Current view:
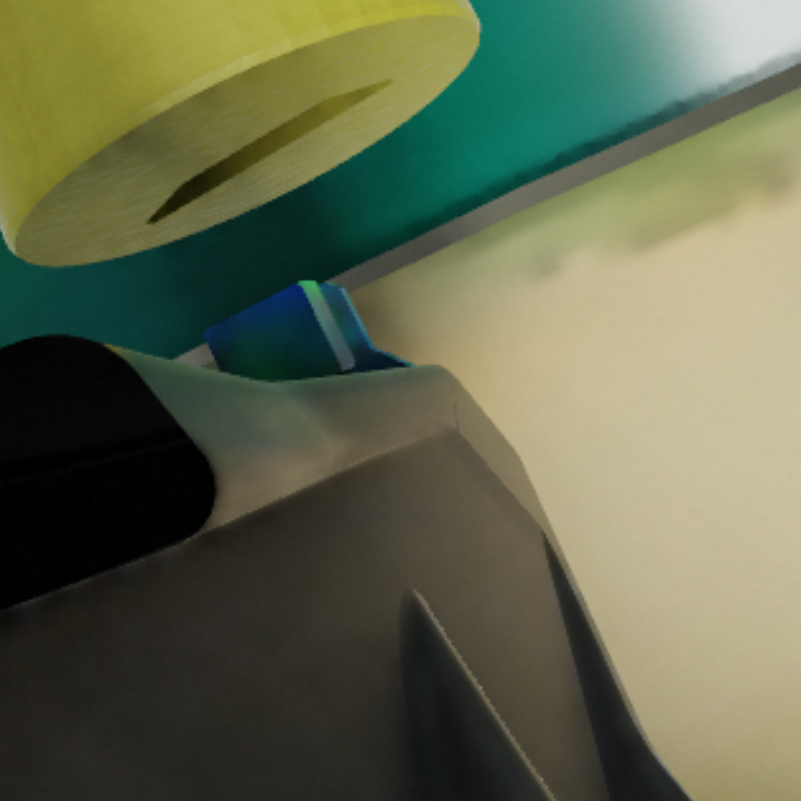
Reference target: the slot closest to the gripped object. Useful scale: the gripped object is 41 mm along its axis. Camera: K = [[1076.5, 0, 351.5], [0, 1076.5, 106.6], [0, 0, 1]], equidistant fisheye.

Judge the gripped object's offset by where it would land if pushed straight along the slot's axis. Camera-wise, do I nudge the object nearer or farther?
nearer
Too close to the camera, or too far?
Too far.
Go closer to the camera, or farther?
Closer.
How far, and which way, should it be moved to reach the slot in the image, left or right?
4 mm right
